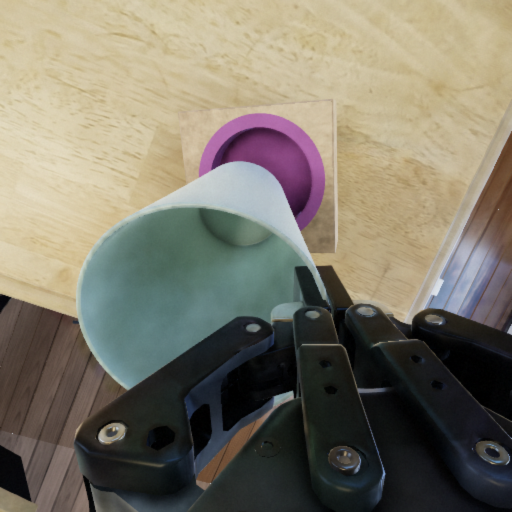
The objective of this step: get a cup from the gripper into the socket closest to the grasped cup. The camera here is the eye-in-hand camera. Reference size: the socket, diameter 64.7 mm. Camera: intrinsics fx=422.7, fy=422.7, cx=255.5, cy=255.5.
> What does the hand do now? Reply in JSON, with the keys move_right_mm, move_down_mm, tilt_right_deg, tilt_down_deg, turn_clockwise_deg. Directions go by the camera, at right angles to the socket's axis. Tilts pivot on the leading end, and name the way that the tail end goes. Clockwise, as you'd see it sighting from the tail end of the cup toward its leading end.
{"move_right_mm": 10.2, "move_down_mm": -14.3, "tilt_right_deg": -9, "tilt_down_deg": -7, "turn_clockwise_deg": 0}
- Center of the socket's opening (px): [259, 181]
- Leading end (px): [241, 205]
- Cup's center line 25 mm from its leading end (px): [236, 219]
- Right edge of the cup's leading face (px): [286, 205]
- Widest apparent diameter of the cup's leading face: 90 px
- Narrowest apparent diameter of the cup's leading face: 84 px
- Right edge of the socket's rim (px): [311, 183]
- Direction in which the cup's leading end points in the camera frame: [0.08, -0.43, 0.90]
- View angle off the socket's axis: 15.4°
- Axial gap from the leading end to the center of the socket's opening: 6.7 mm
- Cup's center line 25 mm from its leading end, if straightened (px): [229, 214]
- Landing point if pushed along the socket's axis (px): [244, 203]
